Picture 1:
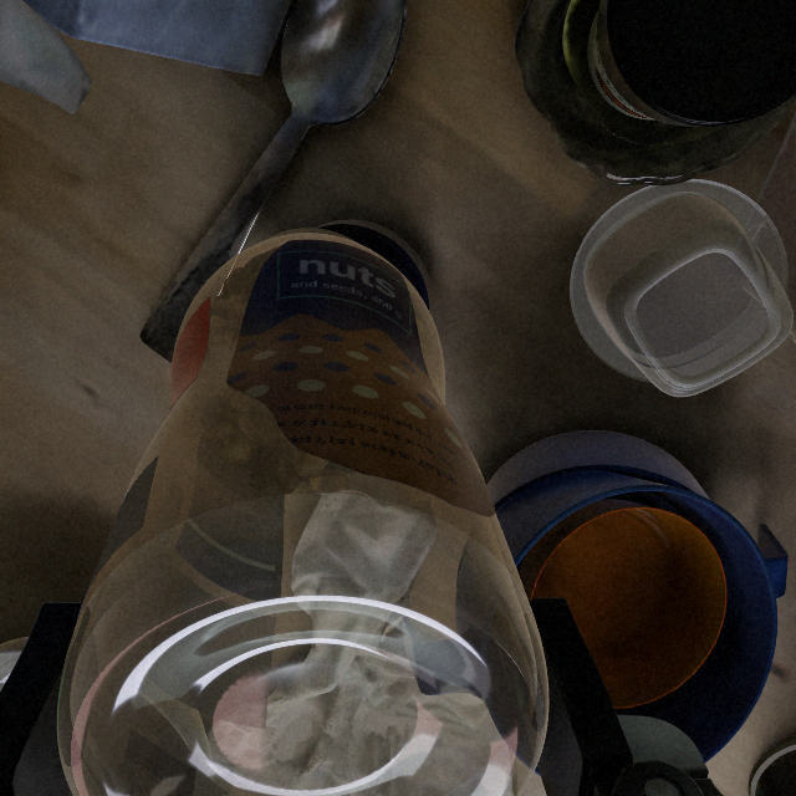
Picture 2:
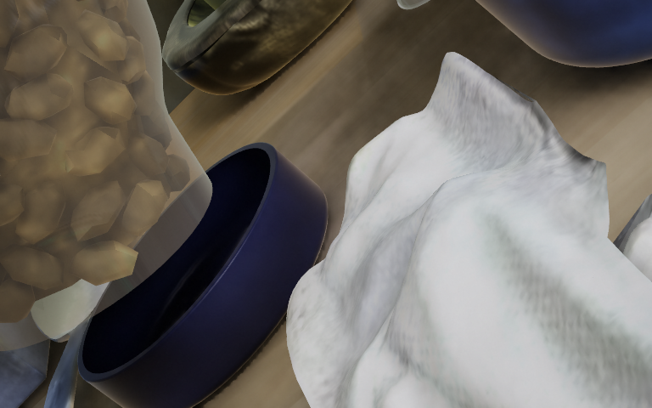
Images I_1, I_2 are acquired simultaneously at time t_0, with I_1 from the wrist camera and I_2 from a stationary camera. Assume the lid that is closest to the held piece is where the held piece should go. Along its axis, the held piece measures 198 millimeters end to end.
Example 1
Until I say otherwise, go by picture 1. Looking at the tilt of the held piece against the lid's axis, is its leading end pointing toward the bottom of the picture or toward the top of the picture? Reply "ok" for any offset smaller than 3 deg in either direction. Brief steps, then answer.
Leading end at [310, 307]
50 mm back along its center line: [310, 360]
If it were straight, that would be at [270, 342]
The difference has a component of 18.3 px toward the bottom of the picture
At about 3.02 px/mm, that's 18.3 / 3.02 = 6.1 mm
Its tail end leans asin(6.1 / 50) = 7° that way, so its leading end points toward the top of the picture
=> up
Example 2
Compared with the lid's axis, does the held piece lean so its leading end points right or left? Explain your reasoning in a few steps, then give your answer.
Leading end at [310, 307]
50 mm back along its center line: [310, 360]
If it were straight, that would be at [270, 342]
The difference has a component of 37.9 px right
At about 3.03 px/mm, that's 37.9 / 3.03 = 12.5 mm
Its tail end leans asin(12.5 / 50) = 14° that way, so its leading end points left
=> left
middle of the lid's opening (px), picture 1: [346, 309]
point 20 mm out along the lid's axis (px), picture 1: [334, 321]
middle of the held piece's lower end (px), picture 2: [93, 257]
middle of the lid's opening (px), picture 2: [174, 256]
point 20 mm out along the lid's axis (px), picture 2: [105, 201]
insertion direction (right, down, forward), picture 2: [0.71, 0.61, 0.35]
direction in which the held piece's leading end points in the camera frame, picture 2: [0.49, 0.78, 0.38]
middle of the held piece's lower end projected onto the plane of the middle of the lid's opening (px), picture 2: [141, 294]
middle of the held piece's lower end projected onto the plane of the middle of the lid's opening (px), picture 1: [319, 299]
